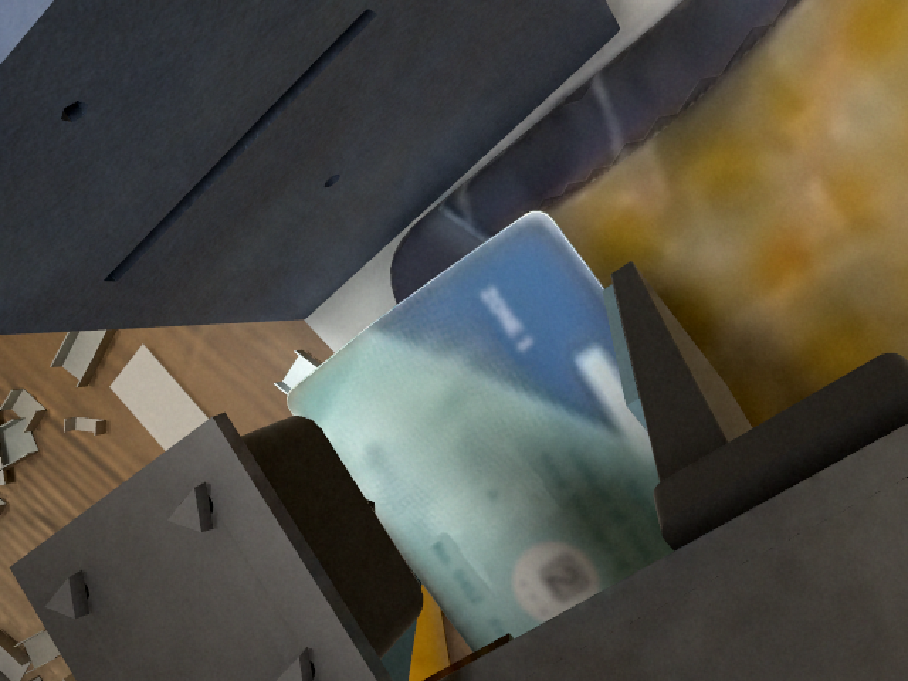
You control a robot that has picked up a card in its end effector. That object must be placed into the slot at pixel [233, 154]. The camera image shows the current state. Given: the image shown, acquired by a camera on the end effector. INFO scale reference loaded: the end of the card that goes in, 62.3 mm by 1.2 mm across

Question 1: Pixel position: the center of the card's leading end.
(399, 301)
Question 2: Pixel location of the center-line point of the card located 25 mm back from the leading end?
(481, 411)
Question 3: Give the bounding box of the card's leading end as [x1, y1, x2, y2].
[282, 203, 530, 389]
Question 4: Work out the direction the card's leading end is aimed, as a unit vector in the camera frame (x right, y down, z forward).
[-0.59, -0.80, -0.05]
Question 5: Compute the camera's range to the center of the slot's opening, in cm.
15.8 cm
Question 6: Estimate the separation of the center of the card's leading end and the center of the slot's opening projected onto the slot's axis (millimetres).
31.8
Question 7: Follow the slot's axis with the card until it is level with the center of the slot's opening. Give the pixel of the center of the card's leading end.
(298, 170)
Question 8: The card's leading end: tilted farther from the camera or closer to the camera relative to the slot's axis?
closer
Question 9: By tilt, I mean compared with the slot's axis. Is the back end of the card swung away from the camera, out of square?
Yes
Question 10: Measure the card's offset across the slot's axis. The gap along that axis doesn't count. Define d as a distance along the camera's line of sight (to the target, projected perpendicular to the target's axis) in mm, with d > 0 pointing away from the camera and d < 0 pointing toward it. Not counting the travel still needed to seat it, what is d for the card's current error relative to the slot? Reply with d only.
21.0
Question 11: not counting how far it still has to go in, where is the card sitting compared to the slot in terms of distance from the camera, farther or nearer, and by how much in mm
farther, 21.0 mm
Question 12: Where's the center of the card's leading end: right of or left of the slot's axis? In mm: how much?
7.4 mm right
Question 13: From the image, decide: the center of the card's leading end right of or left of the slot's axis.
right
